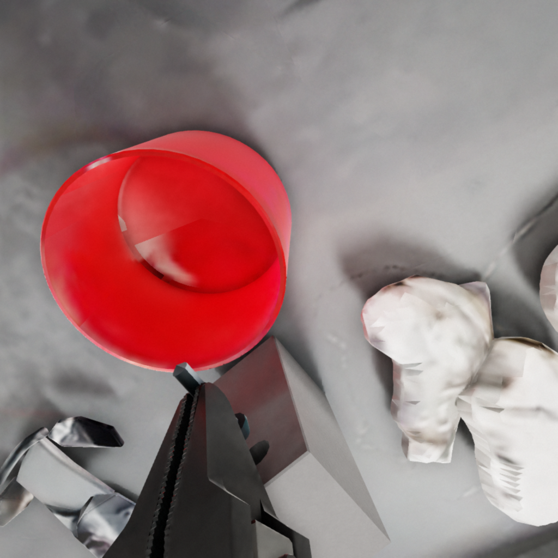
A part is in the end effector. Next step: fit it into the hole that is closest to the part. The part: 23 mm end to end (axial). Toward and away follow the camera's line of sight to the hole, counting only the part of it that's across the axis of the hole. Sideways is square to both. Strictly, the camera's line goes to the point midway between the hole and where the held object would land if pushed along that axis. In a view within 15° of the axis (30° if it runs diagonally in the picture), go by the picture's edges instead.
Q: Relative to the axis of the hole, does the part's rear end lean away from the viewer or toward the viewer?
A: toward
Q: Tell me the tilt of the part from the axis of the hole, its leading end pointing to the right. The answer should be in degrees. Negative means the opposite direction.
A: -0.8
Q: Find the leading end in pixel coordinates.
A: [242, 437]
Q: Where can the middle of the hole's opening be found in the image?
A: [255, 454]
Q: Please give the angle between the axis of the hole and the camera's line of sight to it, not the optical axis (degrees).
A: 64.7
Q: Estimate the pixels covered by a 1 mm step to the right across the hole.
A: 4.7
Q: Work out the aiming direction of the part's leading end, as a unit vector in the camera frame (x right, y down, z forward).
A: [0.58, 0.75, 0.31]
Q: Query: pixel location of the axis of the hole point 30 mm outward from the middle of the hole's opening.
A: [164, 357]
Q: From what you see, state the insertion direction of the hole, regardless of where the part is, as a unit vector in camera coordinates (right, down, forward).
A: [0.62, 0.75, 0.23]
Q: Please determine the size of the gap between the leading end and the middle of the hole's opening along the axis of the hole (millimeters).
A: 5
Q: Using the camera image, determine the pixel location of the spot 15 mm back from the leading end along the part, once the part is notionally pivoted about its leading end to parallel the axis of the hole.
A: [197, 389]
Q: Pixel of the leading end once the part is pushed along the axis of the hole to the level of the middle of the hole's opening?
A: [257, 453]
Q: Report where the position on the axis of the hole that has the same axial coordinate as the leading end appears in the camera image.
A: [240, 438]
